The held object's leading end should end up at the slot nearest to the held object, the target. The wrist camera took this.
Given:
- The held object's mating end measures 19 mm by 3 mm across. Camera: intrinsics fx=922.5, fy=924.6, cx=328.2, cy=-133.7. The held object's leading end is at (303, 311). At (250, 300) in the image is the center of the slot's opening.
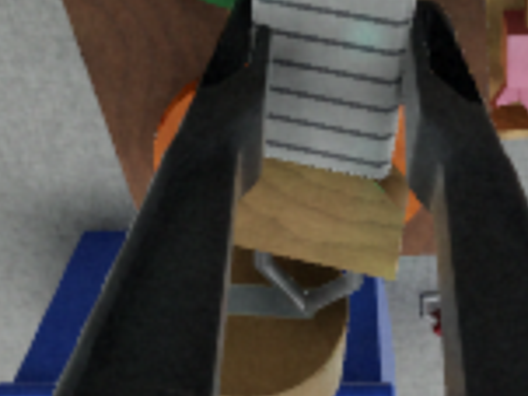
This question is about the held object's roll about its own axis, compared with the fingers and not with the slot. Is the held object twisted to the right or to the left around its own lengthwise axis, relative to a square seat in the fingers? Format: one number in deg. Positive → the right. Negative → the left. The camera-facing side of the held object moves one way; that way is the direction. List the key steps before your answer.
Across its leading end, its midline runs from (291, 308) to (315, 313)
Square in the fingers, that would run from (291, 310) to (315, 311)
So it's rolled about 11° to the left
Answer: -11

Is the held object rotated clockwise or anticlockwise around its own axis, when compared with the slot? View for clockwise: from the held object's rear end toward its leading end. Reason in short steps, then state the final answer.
Across its leading end, its midline runs from (291, 308) to (315, 313)
Matched to the slot, that would run from (291, 310) to (315, 312)
So it's rolled about 10° clockwise
Answer: Clockwise

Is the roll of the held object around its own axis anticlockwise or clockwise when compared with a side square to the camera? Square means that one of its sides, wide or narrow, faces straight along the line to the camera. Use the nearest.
Clockwise

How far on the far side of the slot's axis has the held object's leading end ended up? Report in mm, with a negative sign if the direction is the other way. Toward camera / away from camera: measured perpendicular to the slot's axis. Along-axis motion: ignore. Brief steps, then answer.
Leading end at (303, 311), slot at (250, 300)
Gap along the axis ≈ 1.4 mm
Pushed straight in, it lands at (303, 315)
Its miss has a component of 14.2 px nearer to the camera
Scale that way ≈ 5.32 px/mm
Offset = 14.2 / 5.32 = 2.7 mm
Answer: -2.7

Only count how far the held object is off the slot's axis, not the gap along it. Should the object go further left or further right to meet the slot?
left

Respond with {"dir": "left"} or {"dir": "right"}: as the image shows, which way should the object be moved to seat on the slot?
{"dir": "left"}

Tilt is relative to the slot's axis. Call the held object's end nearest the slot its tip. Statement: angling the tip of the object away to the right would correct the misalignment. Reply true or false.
true

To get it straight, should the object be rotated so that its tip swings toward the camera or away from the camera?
Away from the camera
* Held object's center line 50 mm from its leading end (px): (328, 75)
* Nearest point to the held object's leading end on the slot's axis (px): (251, 295)
